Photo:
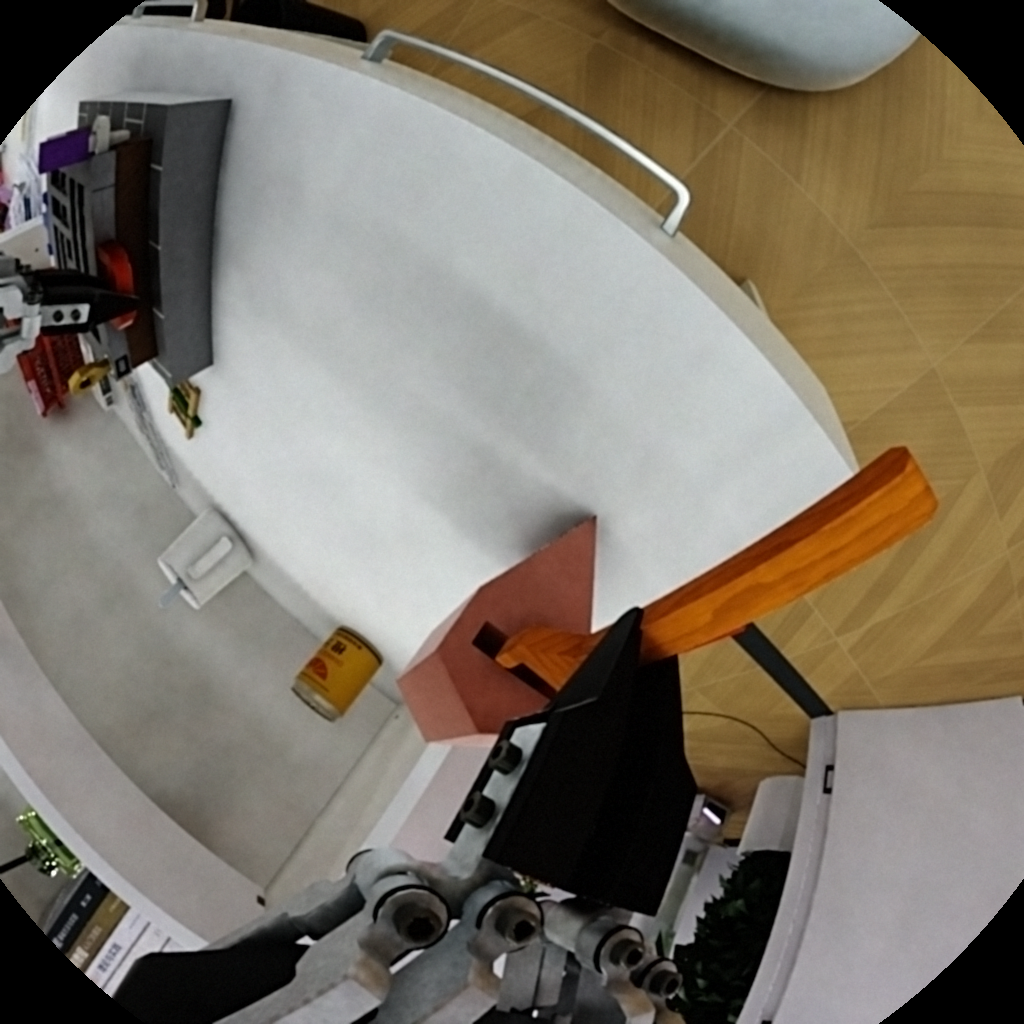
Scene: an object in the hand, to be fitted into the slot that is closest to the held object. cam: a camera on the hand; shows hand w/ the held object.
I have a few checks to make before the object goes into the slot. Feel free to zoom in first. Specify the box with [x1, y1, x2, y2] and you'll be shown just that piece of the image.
[310, 350, 880, 920]
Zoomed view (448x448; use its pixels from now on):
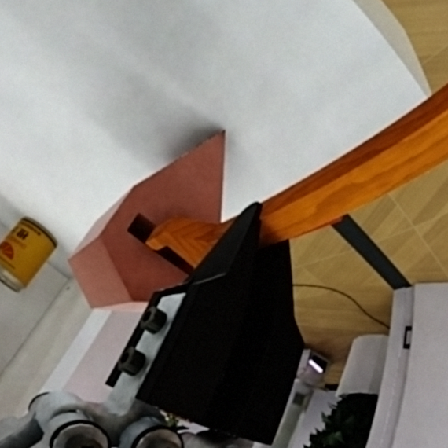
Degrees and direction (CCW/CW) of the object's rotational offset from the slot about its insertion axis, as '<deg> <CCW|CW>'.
3.9 CW
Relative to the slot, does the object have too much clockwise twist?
Yes.
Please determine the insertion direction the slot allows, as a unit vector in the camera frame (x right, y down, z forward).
[-0.45, 0.51, 0.73]
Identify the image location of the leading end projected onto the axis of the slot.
[173, 240]
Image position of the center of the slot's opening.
[164, 244]
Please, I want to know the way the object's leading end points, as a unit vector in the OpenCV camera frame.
[-0.45, 0.50, 0.74]
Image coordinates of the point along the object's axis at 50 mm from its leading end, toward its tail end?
[268, 222]
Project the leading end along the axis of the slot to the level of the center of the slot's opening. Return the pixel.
[170, 263]
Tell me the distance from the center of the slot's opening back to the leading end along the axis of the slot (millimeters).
8 mm
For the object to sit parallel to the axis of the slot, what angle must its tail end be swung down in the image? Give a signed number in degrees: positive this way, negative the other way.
-0.4
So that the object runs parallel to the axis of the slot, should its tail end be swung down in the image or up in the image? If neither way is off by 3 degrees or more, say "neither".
neither
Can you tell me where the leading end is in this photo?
[179, 259]
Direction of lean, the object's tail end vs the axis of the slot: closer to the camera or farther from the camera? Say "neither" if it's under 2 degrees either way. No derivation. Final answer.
neither
